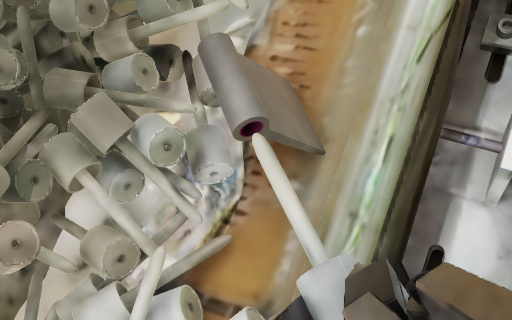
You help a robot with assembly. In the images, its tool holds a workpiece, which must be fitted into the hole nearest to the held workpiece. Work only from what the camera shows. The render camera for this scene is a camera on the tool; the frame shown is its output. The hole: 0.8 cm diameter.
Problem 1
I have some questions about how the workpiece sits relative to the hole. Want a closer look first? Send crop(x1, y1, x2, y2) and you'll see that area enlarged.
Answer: crop(180, 60, 340, 220)
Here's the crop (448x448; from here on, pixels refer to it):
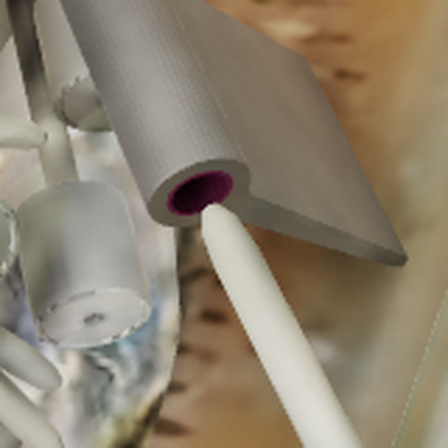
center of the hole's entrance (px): (200, 193)
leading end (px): (210, 206)
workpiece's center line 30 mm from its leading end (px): (314, 409)
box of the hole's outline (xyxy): [171, 174, 228, 212]
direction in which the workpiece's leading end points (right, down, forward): [-0.40, -0.81, 0.43]
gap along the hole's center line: 6 mm
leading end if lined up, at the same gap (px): (216, 230)
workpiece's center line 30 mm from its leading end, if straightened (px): (300, 410)
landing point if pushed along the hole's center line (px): (193, 169)

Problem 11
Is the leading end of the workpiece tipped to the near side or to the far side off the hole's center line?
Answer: near side

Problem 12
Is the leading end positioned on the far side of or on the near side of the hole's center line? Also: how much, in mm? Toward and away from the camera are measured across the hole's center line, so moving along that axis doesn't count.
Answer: near side, 6 mm

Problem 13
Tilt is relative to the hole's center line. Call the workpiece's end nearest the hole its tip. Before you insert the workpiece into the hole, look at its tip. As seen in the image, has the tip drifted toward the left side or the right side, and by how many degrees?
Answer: The left side, 3 degrees

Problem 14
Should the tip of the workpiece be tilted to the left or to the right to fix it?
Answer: The tip should be tilted to the right.
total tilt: 4 degrees
